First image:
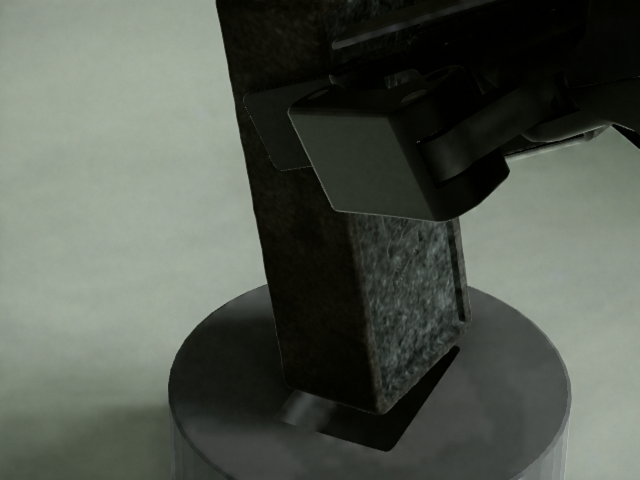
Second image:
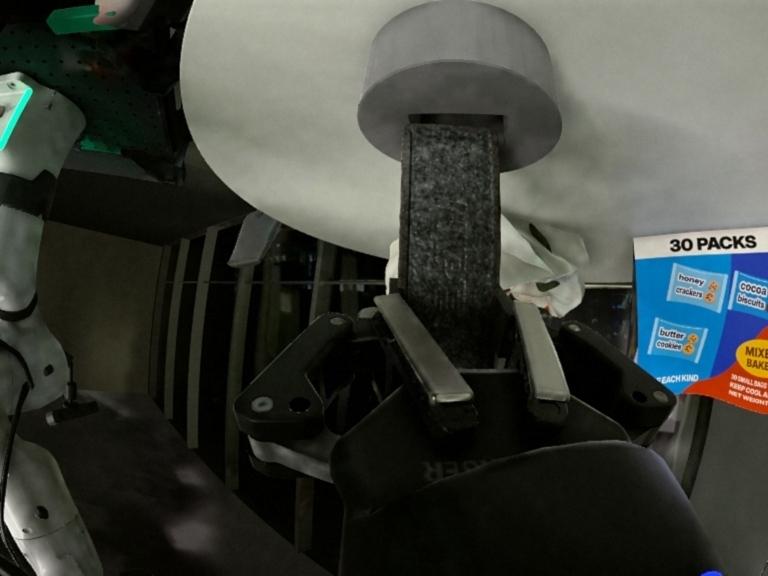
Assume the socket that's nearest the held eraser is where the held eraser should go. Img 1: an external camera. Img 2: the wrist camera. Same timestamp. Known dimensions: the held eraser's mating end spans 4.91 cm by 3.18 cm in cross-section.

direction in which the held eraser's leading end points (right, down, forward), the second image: [0.04, -1.00, -0.02]
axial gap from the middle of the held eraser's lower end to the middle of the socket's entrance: 3.7 mm
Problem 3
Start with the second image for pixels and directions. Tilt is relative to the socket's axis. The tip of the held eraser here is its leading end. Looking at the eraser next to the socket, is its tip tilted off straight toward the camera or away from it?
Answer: Its tip is tilted off toward the camera.
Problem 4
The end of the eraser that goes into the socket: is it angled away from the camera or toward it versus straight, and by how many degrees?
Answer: Toward the camera, 8°
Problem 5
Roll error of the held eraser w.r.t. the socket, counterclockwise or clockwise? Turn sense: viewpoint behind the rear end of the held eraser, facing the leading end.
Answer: clockwise
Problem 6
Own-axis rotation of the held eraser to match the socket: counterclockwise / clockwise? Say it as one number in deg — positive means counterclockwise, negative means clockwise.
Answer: 11
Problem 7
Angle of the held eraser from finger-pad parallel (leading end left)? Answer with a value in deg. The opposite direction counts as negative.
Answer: 0
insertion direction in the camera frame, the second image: [0.11, -0.99, 0.11]
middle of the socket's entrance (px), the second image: [459, 131]
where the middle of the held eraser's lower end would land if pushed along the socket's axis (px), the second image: [448, 130]
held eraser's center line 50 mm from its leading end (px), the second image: [447, 225]
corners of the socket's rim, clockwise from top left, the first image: [351, 316], [462, 347], [389, 453], [272, 418]
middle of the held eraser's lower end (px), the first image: [381, 360]
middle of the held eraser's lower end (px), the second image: [447, 136]
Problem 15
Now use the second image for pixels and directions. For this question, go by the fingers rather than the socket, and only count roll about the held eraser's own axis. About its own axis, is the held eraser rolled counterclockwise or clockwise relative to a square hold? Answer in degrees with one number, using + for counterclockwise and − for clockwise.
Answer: 5
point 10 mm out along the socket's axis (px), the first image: [370, 353]
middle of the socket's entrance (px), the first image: [369, 382]
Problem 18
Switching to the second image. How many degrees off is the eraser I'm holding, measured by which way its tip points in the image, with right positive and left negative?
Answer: -3°
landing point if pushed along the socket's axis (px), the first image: [381, 370]
